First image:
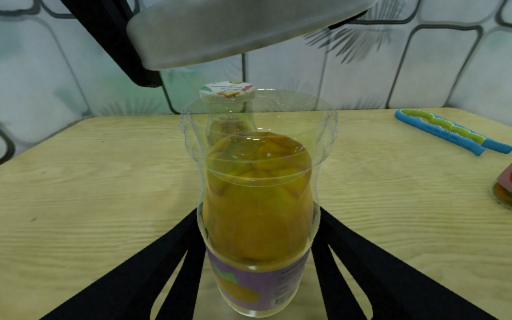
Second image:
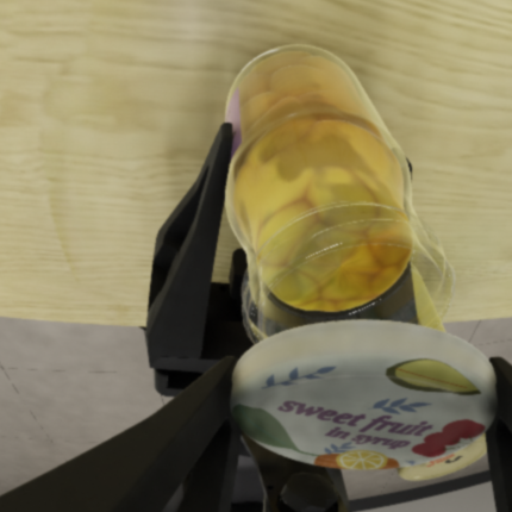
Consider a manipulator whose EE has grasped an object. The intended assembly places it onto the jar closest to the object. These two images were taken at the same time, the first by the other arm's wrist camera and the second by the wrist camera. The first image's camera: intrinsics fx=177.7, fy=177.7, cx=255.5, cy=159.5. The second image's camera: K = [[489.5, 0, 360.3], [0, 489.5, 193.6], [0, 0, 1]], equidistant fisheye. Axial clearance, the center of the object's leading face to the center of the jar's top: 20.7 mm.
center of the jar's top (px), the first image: (258, 103)
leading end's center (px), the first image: (251, 32)
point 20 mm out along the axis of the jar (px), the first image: (259, 35)
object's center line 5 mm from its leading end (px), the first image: (246, 10)
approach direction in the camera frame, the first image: [0.00, 0.82, 0.58]
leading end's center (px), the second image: (363, 394)
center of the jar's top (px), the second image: (355, 319)
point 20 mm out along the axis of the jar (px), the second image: (376, 386)
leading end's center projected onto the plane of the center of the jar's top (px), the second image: (344, 325)
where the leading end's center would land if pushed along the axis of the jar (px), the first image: (252, 106)

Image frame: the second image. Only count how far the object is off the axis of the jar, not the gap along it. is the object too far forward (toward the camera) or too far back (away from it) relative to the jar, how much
too far back, 1 mm

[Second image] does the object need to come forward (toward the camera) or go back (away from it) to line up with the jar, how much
forward, 1 mm

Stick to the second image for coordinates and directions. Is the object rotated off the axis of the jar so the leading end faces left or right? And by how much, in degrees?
right, 14°

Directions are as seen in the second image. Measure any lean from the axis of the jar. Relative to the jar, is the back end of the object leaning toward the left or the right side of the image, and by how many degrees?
Toward the left side, 14 degrees

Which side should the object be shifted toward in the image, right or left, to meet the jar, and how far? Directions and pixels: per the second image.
Right, 3 mm

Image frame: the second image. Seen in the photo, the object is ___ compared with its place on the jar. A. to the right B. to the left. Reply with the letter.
B

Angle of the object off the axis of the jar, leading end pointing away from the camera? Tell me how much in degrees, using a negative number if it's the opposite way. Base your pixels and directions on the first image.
5

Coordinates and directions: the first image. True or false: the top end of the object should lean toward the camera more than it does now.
False
